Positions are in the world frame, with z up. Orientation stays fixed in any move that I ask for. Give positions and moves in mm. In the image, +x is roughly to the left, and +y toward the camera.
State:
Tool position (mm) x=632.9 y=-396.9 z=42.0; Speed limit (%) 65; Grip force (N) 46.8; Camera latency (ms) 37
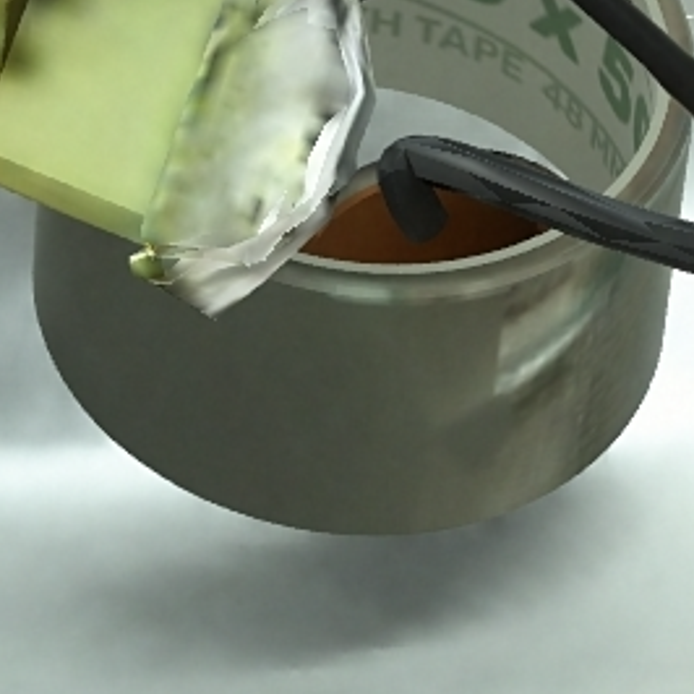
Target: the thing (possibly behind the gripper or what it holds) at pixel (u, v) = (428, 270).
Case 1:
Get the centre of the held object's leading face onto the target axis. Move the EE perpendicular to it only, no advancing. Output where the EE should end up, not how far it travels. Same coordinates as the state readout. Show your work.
Now at x=632.9 y=-396.9 z=42.0
Move by x=-10.0 y=-13.1 z=0.0
x: 632.9 - 10.0 = 622.9
y: -396.9 - 13.1 = -410.0
z: 42.0 + 0.0 = 42.0
Answer: x=622.9 y=-410.0 z=42.0
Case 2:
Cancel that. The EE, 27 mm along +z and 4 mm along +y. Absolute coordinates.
x=632.9 y=-392.9 z=69.0
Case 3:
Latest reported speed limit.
65%
